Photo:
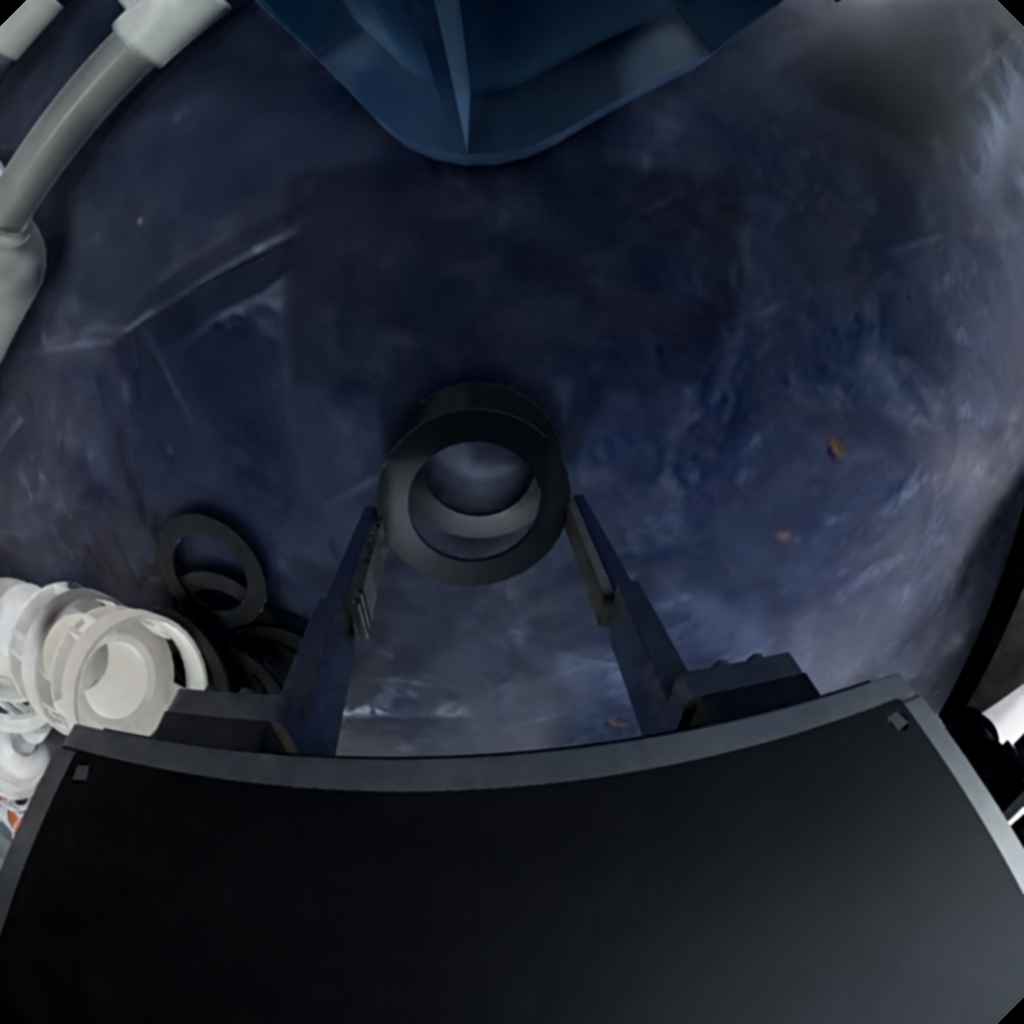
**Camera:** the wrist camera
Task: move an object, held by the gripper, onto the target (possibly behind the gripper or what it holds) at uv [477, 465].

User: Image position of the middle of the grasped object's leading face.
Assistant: [474, 502]

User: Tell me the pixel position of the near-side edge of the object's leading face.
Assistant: [481, 407]

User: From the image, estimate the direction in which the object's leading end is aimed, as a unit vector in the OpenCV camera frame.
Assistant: [-0.13, -0.45, 0.88]

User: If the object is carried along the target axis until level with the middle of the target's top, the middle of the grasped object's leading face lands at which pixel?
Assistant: [476, 470]

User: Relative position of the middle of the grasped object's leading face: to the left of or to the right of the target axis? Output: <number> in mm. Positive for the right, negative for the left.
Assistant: -0.2

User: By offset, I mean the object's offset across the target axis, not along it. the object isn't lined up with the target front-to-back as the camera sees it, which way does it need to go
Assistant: forward, toward the camera

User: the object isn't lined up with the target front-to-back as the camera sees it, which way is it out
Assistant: back, away from the camera

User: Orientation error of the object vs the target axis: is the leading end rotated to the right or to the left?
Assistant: Left

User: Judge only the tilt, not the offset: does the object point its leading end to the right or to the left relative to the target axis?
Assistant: Left
